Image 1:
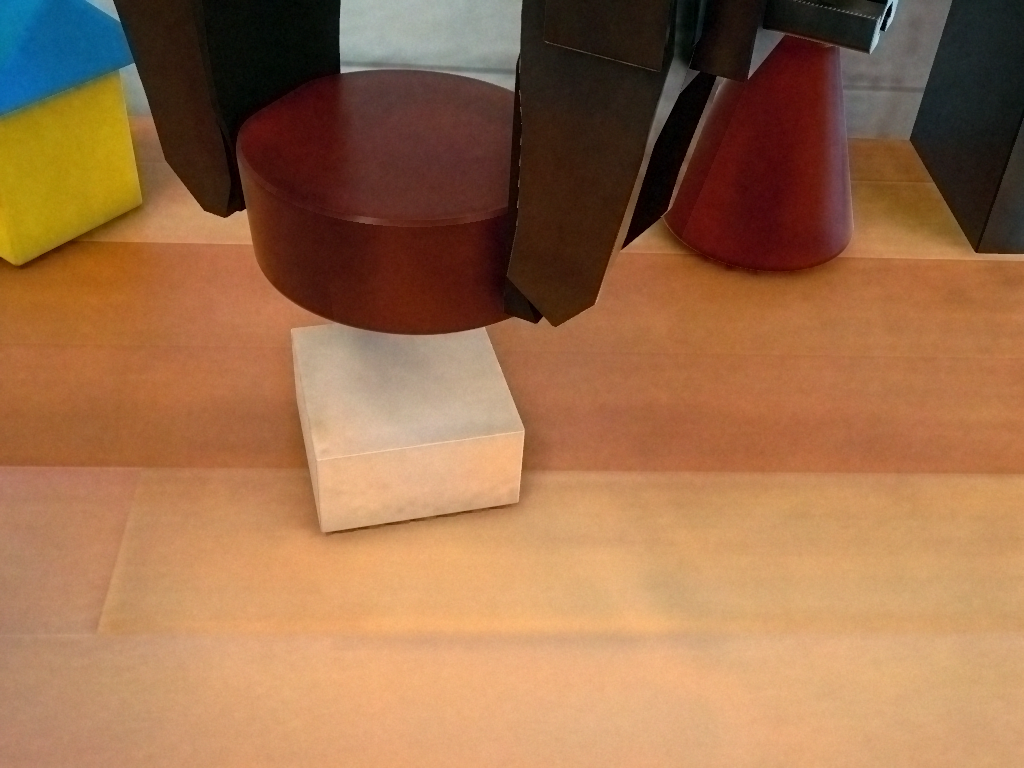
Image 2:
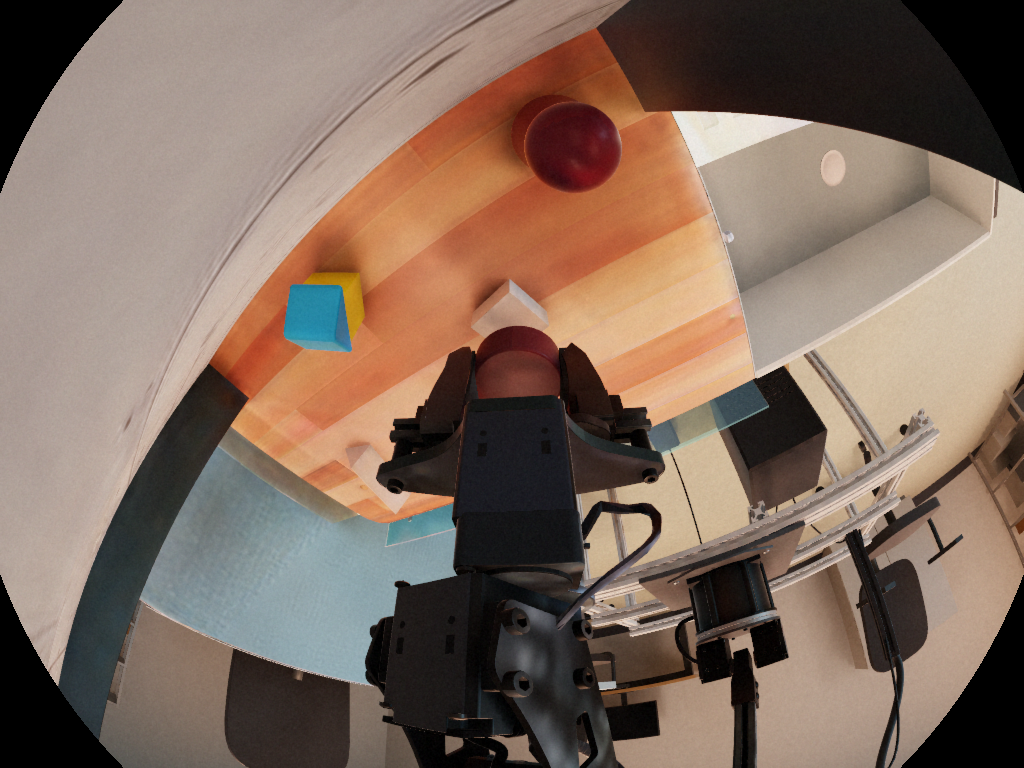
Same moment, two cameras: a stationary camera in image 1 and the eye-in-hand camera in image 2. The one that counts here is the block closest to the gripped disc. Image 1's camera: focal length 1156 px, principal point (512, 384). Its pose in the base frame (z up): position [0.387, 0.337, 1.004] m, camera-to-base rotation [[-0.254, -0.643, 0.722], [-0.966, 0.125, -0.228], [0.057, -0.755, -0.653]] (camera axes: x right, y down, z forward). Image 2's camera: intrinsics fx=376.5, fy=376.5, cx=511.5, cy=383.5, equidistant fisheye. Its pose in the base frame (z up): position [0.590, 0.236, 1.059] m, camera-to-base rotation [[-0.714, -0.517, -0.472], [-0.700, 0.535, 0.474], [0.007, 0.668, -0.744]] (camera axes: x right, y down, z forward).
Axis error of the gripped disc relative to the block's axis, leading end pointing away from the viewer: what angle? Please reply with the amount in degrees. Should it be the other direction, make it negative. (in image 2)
2
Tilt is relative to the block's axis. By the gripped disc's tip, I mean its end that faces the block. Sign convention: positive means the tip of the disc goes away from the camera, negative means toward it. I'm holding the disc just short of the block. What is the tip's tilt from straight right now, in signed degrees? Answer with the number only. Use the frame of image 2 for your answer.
2
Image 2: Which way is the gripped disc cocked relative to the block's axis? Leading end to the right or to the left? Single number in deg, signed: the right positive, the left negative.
1
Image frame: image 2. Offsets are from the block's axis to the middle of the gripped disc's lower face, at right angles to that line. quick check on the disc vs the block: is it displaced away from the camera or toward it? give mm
away from the camera, 3 mm
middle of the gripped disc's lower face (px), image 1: (413, 247)
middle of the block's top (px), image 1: (403, 376)
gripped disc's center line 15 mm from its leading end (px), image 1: (415, 141)
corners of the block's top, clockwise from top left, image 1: (288, 327), (478, 305), (527, 430), (314, 460)
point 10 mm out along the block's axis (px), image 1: (402, 322)
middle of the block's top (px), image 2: (509, 326)
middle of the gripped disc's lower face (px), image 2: (517, 361)
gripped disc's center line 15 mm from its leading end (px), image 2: (518, 381)
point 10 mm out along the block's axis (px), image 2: (509, 337)
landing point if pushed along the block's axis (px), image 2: (517, 331)
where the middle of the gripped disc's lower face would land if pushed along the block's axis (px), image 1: (413, 396)
